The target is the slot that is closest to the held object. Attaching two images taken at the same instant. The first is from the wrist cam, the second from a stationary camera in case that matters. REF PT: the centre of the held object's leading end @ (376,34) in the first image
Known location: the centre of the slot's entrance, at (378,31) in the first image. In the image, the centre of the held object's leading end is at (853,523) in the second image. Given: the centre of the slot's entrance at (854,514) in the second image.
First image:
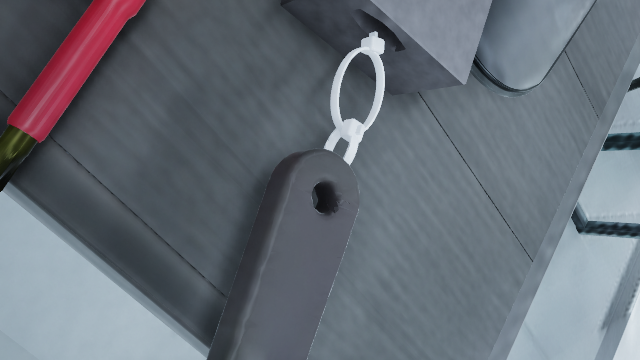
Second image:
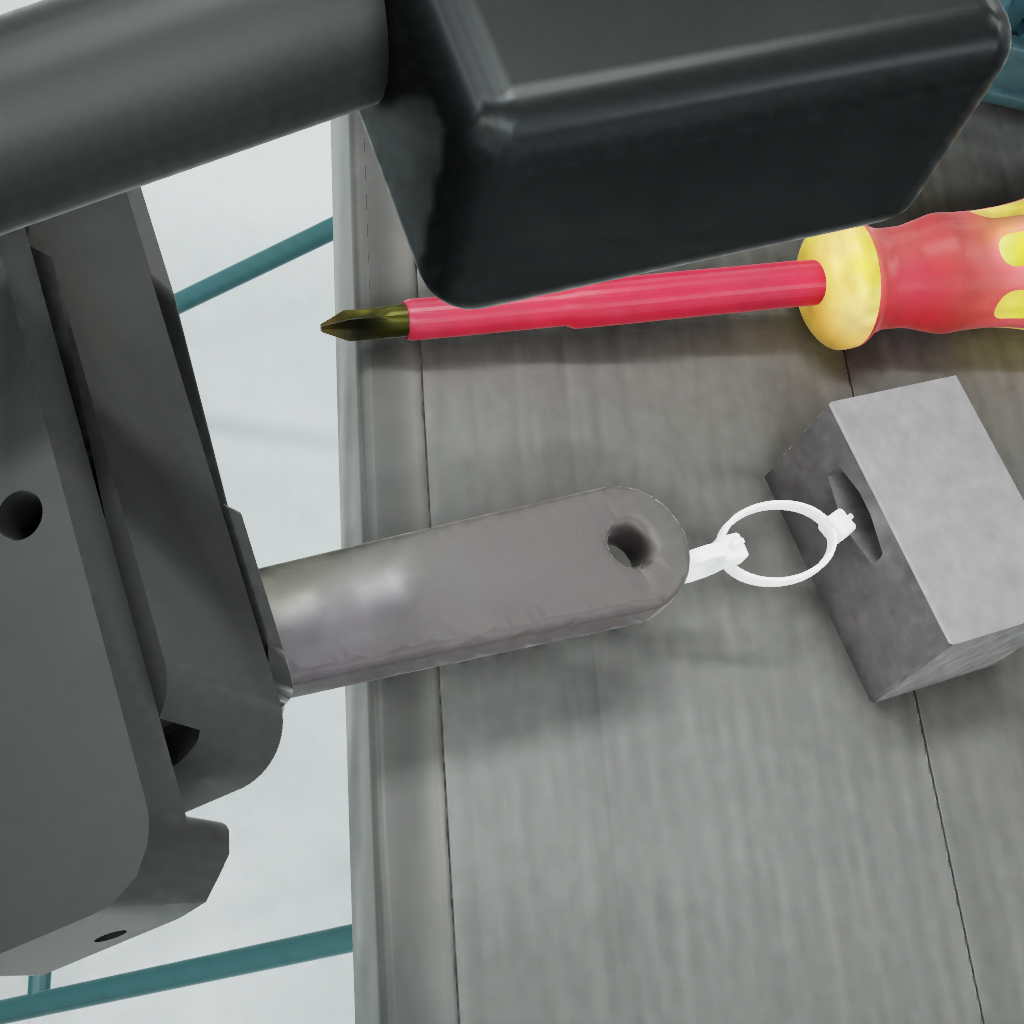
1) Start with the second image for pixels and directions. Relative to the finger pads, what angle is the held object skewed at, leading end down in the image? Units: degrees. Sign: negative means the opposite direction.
-2
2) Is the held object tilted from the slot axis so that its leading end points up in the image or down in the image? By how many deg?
0°
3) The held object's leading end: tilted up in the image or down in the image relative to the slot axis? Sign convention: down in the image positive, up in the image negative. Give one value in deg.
0
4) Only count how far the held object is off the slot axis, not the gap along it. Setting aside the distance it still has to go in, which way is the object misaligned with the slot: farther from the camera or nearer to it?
Farther
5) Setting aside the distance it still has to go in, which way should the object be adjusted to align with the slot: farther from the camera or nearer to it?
Nearer
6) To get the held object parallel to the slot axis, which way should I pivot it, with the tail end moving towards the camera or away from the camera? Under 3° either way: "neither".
neither
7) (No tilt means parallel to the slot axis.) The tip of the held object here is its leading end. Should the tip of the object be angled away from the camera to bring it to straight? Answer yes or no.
no
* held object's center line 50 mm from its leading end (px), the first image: (316,215)
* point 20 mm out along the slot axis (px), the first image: (352,99)
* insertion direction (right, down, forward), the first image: [0.34, -0.90, 0.27]
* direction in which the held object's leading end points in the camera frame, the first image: [0.31, -0.90, 0.30]
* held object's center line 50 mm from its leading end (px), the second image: (609,583)
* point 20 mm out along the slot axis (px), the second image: (759,538)
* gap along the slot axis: 0 mm
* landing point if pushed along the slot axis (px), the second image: (853,523)
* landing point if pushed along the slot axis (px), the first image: (376,34)
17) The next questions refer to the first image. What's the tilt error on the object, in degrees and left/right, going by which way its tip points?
2° left
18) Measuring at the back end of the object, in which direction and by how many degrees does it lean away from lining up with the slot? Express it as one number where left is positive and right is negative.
-2°
